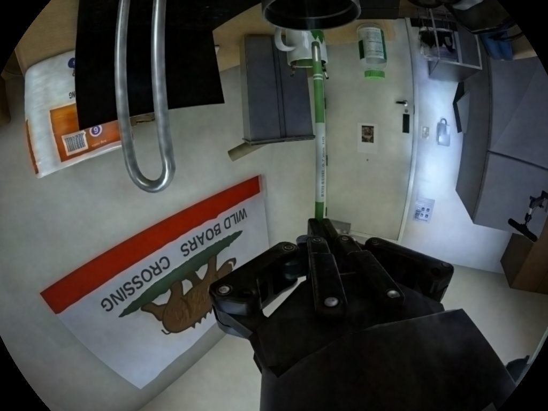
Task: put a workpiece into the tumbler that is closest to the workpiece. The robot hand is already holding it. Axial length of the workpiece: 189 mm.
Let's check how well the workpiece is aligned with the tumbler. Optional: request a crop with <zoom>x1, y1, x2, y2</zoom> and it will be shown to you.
<zoom>240, 0, 390, 150</zoom>
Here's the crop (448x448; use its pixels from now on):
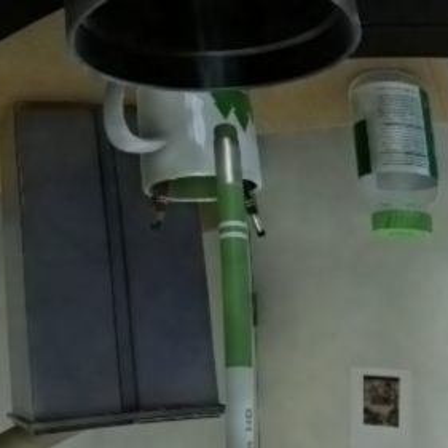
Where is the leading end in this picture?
(225, 126)
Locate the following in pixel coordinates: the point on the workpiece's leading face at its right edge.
(236, 126)
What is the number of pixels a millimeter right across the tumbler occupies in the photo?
3.7
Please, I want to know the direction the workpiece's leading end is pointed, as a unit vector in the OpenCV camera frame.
[-0.03, -0.96, -0.27]
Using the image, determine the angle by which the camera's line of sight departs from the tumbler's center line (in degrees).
63
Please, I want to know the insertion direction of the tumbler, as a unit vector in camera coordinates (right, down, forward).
[-0.07, -0.91, -0.41]
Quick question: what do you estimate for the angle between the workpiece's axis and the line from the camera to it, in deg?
61
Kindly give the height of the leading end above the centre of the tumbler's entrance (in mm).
28.0
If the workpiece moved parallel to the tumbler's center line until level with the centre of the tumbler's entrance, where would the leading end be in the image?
(214, 40)
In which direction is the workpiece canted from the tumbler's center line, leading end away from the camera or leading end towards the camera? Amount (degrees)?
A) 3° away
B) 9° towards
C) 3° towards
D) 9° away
D
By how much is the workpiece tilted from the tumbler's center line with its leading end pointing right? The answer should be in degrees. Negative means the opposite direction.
1
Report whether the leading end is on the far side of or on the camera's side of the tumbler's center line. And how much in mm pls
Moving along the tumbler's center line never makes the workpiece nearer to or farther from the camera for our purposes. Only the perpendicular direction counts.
1.5 mm to the camera's side
